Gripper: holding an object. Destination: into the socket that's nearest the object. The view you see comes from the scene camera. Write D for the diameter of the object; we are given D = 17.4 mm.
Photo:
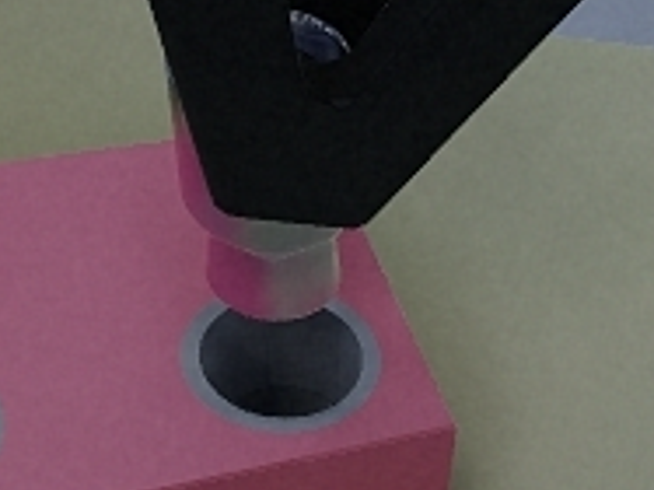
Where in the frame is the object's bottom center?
x=273, y=273
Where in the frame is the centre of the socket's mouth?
x=281, y=355
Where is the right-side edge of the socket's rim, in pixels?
x=363, y=356
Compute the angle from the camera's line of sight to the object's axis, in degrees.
47
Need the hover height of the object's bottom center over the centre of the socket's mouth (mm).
8.3
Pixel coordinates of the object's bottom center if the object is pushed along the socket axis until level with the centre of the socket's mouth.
x=276, y=329
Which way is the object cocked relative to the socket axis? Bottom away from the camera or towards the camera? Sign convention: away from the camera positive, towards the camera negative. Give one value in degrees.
0
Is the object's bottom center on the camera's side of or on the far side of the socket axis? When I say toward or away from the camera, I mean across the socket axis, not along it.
far side
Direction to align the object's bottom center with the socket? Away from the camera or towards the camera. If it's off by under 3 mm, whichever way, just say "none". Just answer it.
towards
